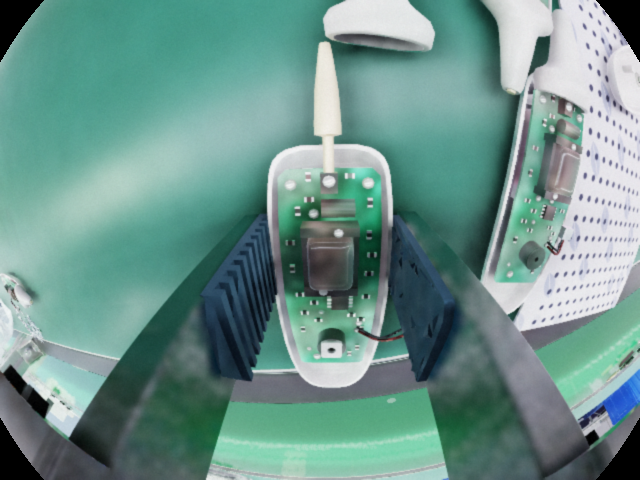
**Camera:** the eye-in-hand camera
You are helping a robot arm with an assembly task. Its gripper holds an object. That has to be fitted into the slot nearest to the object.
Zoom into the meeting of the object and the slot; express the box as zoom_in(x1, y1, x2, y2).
zoom_in(230, 0, 510, 280)
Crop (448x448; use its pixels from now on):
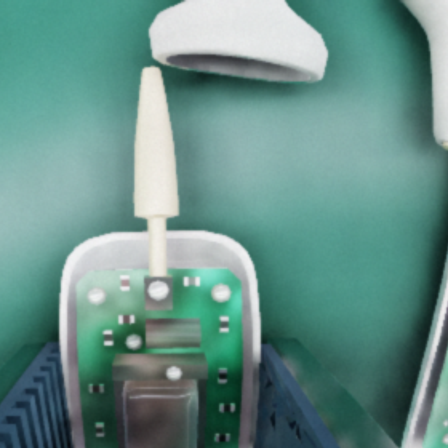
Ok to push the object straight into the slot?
Not yet. Tilt the object's rear end 5° left and 5° away from the camera, pivoting on its leading end. Move the object 13 mm right and 2 mm towards the camera. Then guide it straight in.
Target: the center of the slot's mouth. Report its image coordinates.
(239, 66)
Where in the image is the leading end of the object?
(151, 69)
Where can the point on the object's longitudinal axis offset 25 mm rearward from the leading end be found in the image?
(156, 218)
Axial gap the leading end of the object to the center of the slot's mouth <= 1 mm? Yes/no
yes
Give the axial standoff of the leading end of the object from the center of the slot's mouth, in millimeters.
1 mm
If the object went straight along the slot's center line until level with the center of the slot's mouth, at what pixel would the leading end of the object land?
(151, 64)
